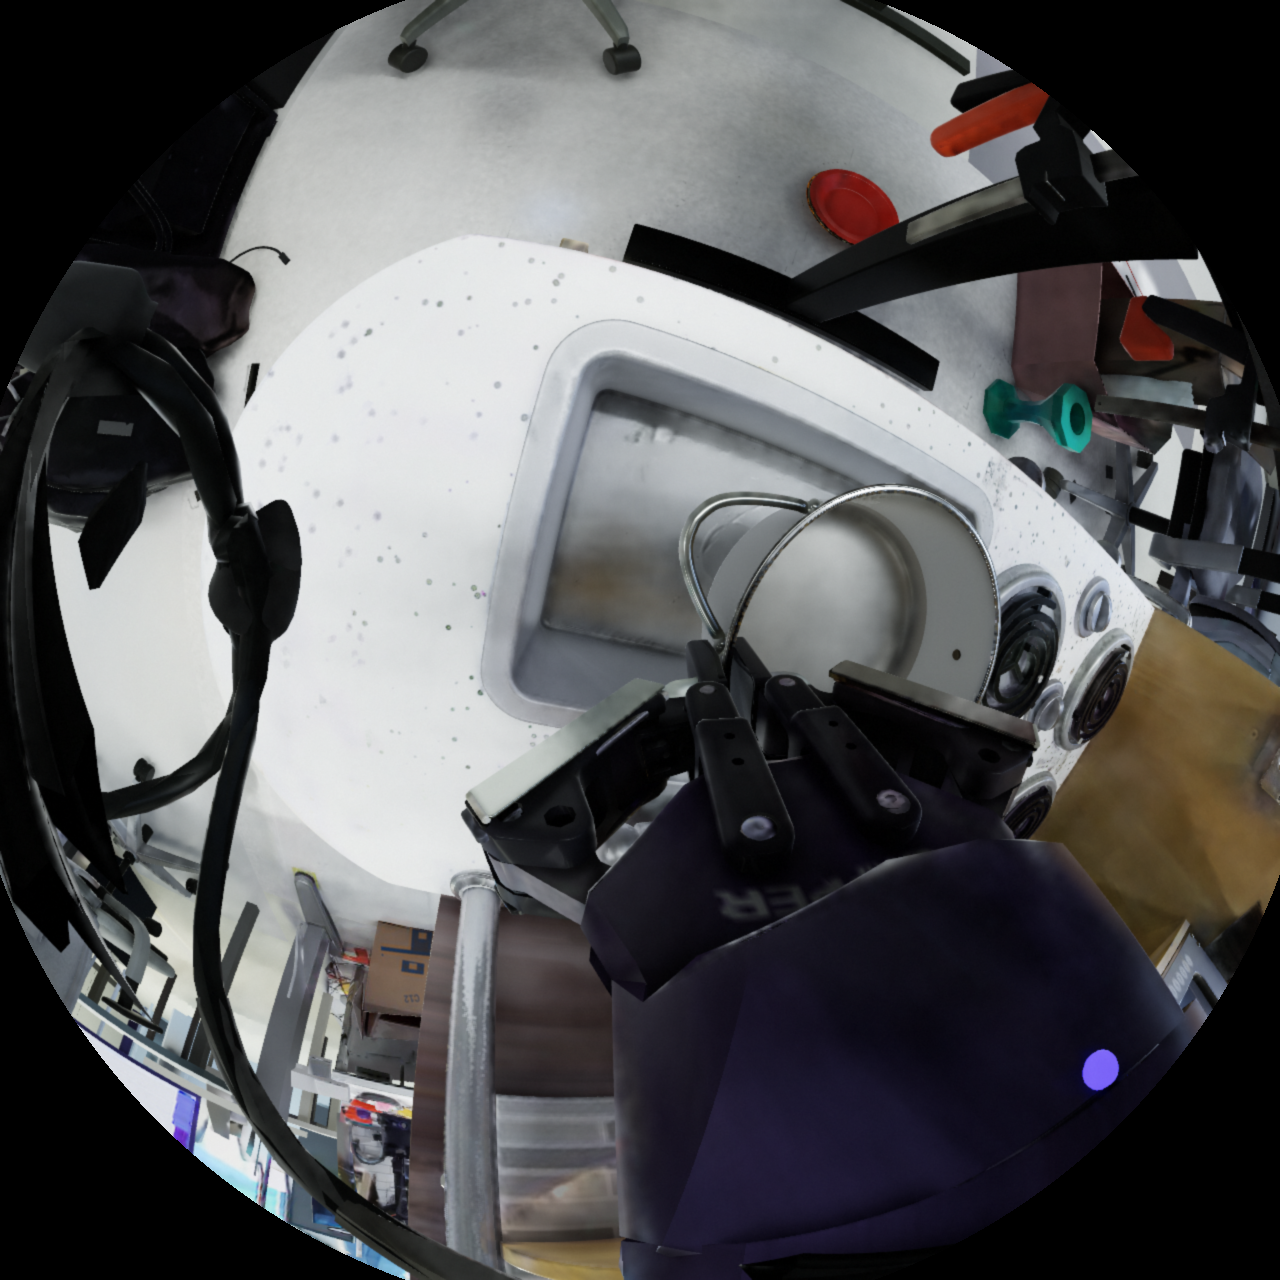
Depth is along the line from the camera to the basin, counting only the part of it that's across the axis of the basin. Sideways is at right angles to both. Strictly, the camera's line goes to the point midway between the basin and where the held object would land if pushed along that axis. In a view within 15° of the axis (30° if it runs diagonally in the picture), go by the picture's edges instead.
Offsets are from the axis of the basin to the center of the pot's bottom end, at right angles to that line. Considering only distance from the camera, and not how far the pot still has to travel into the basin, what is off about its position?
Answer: It is too far from the camera

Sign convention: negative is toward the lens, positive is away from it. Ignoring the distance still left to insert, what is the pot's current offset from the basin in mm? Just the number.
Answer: 20.2

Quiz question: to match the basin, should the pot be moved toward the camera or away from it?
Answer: Toward it

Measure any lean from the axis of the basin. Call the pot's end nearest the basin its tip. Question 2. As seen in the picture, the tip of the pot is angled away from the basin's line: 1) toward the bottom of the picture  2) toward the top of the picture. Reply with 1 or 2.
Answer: 1

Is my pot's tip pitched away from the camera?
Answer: Yes.

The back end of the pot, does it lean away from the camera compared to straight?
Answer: No
